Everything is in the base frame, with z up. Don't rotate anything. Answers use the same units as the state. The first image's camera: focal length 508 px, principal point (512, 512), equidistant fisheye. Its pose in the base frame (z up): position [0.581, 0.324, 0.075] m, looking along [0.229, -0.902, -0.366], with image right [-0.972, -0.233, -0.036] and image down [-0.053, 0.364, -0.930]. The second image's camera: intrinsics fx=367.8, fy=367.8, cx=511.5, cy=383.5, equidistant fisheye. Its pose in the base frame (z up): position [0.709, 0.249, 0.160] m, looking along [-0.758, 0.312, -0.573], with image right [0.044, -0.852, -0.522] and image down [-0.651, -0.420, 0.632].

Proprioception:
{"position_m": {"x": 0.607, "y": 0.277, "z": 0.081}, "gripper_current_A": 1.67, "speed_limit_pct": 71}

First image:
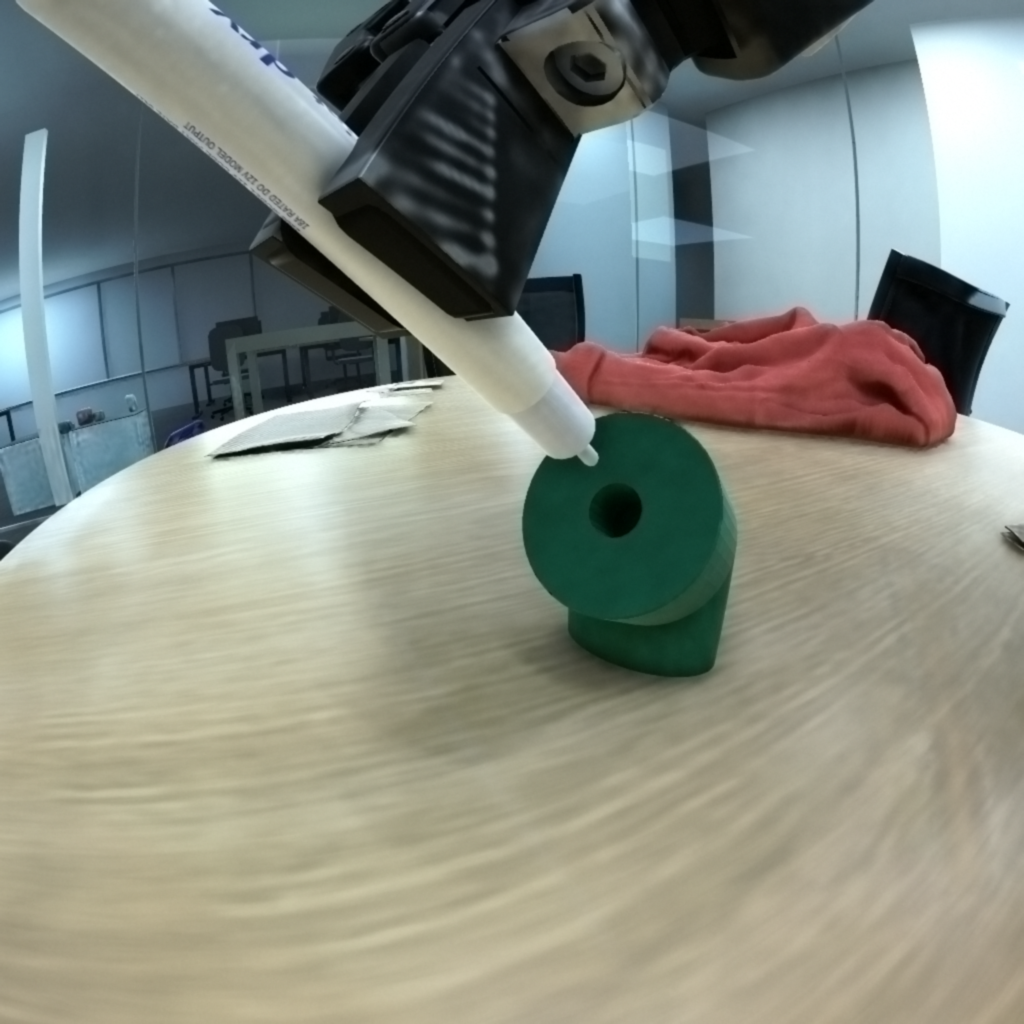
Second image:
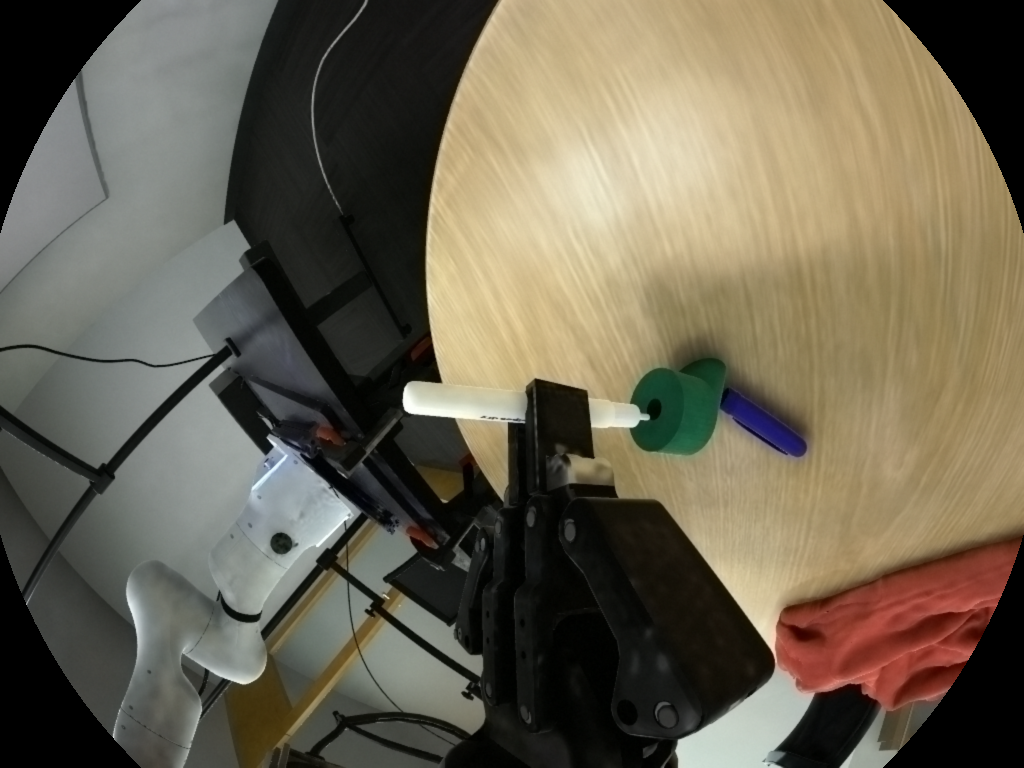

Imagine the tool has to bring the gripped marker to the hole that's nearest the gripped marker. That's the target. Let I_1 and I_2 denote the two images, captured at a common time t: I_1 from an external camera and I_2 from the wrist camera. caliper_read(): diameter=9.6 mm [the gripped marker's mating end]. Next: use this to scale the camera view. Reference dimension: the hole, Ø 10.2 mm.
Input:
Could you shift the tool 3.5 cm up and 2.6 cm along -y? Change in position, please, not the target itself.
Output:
{"x": 0.000, "y": -0.026, "z": 0.035}
